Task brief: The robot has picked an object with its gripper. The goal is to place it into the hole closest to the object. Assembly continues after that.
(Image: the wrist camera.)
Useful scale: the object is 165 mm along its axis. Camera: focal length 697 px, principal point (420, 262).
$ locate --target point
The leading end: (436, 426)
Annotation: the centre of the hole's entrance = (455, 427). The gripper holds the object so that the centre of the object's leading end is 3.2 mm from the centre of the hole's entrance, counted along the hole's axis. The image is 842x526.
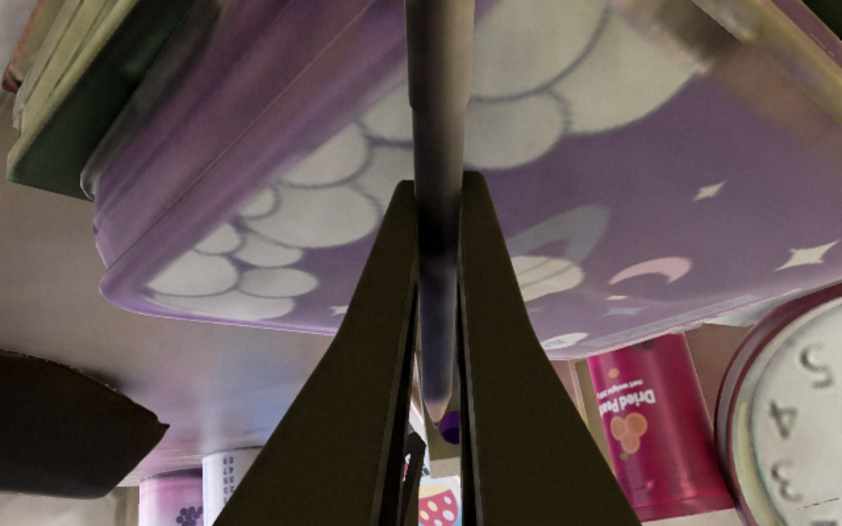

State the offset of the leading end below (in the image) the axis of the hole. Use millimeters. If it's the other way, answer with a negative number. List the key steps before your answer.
Leading end at (436, 426), hole at (455, 427)
Gap along the axis ≈ 3.2 mm
Pushed straight in, it lands at (436, 428)
Its miss has a component of 1.0 px toward the bottom of the picture
Scale that way ≈ 3.73 px/mm
Offset = 1.0 / 3.73 = 0.3 mm
=> 0.3
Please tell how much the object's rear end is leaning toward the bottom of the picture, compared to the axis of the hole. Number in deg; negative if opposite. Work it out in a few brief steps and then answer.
Leading end at (436, 426)
50 mm back along its center line: (436, 337)
If it were straight, that would be at (436, 382)
The difference has a component of 46.3 px toward the top of the picture
At about 4.76 px/mm, that's 46.3 / 4.76 = 9.7 mm
Its rear end leans asin(9.7 / 50) = 11° that way, so its leading end points toward the bottom of the picture
=> -11
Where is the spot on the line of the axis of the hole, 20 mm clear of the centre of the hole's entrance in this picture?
(458, 413)
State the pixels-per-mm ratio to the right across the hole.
3.7
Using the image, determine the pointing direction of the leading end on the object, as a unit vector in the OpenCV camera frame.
[0.02, 0.56, 0.83]
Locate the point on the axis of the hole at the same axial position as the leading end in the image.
(456, 425)
